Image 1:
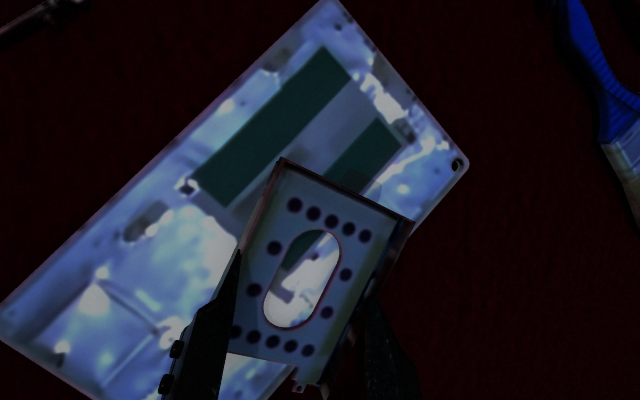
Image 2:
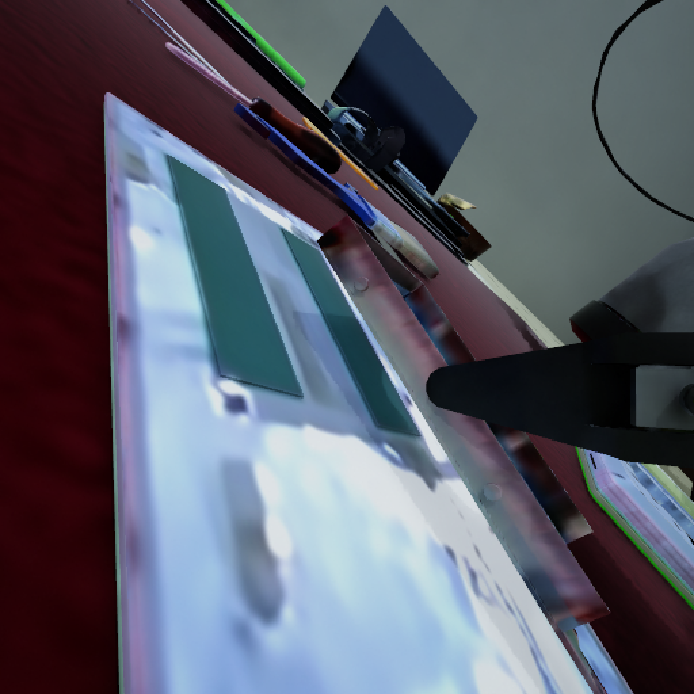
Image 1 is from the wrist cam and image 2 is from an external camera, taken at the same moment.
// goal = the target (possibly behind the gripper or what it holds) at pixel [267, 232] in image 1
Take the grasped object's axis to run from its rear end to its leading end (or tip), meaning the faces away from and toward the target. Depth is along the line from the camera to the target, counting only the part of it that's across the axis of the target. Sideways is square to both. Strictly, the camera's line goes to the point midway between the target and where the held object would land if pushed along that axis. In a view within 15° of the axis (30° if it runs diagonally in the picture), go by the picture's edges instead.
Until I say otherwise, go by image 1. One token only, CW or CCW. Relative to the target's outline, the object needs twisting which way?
CW
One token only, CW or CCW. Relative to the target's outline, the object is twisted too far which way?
CCW
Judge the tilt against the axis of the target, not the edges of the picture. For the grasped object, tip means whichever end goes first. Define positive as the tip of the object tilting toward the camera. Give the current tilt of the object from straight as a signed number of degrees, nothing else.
9
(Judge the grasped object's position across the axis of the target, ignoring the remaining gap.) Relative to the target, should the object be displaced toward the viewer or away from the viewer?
Toward the viewer
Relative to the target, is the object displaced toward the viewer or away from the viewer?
Away from the viewer
